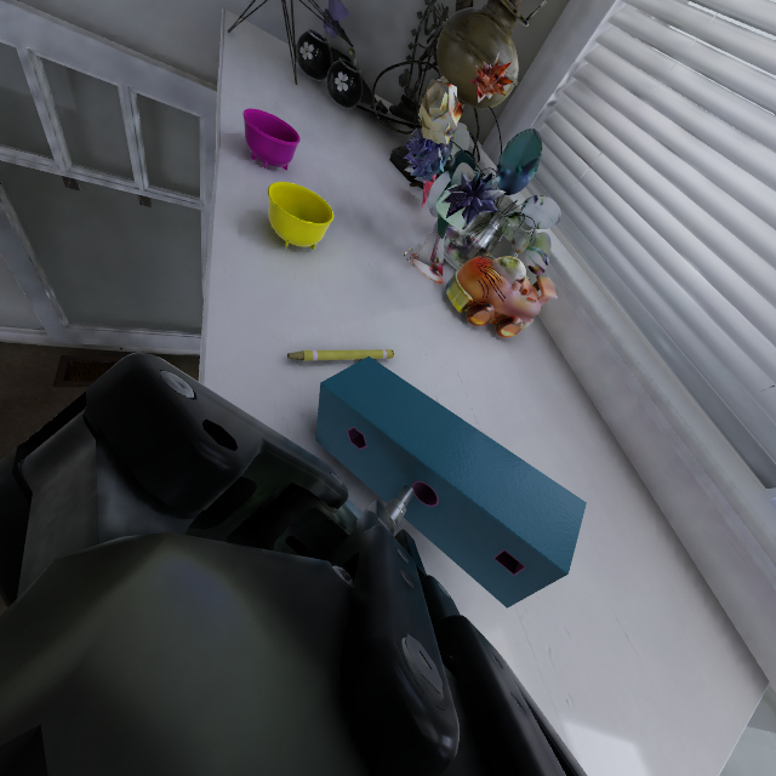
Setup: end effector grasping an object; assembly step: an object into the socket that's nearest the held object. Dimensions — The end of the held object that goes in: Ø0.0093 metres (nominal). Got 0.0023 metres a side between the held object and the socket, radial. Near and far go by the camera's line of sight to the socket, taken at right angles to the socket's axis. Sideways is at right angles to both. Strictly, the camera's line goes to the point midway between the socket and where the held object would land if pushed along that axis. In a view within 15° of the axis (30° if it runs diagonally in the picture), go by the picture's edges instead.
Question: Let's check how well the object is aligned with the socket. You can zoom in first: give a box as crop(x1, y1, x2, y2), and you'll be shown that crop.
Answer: crop(340, 420, 470, 550)
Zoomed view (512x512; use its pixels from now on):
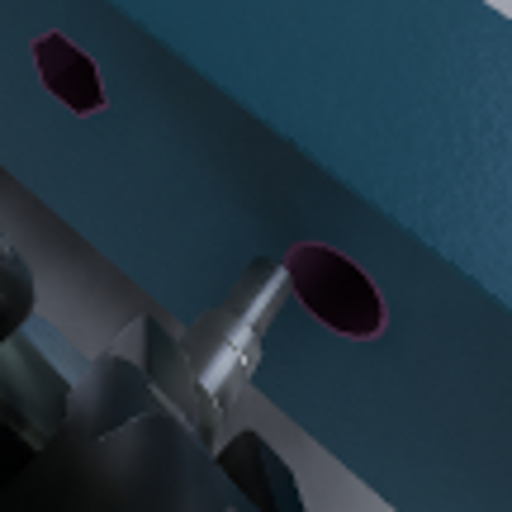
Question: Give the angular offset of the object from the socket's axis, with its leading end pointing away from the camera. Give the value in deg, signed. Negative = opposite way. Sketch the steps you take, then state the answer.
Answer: If it were straight, the object would be seen about 57° from end-on
It's seen about 51° from end-on
Its tail end leans 57 - 51 = 6° nearer to the camera, so its leading end points further from the camera
So: +6
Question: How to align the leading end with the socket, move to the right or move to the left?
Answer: right
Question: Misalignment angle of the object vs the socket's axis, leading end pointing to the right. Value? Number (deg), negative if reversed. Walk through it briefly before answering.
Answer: Leading end at (271, 275)
10 mm back along its center line: (234, 330)
If it were straight, that would be at (224, 329)
The difference has a component of 8.3 px to the right
At about 8.71 px/mm, that's 8.3 / 8.71 = 1.0 mm
Its tail end leans asin(1.0 / 10) = 6° that way, so its leading end points to the left
So: -6
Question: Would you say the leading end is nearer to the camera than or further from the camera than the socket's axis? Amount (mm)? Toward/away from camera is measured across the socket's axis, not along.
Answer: nearer, 2.0 mm
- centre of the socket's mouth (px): (334, 290)
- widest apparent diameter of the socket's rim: 113 px
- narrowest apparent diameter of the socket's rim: 62 px
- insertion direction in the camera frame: [0.61, -0.43, 0.67]
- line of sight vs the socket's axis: 56 degrees
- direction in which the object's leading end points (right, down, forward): [0.50, -0.41, 0.76]
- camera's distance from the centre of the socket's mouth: 16.4 cm
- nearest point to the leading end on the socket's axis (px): (309, 322)
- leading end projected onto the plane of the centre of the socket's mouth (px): (297, 245)
